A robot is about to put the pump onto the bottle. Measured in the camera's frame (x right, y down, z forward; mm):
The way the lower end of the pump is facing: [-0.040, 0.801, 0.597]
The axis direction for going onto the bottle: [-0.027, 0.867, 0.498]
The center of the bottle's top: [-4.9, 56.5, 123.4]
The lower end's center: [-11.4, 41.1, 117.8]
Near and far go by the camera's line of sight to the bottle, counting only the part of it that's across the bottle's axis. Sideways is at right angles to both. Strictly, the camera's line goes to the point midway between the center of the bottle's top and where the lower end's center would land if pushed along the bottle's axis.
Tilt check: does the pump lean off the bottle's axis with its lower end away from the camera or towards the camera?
Away
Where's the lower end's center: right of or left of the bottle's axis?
Left
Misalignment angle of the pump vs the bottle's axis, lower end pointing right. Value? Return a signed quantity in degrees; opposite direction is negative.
0
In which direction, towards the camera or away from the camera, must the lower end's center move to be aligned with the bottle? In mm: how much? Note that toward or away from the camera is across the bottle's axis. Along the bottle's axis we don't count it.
3.2 mm towards
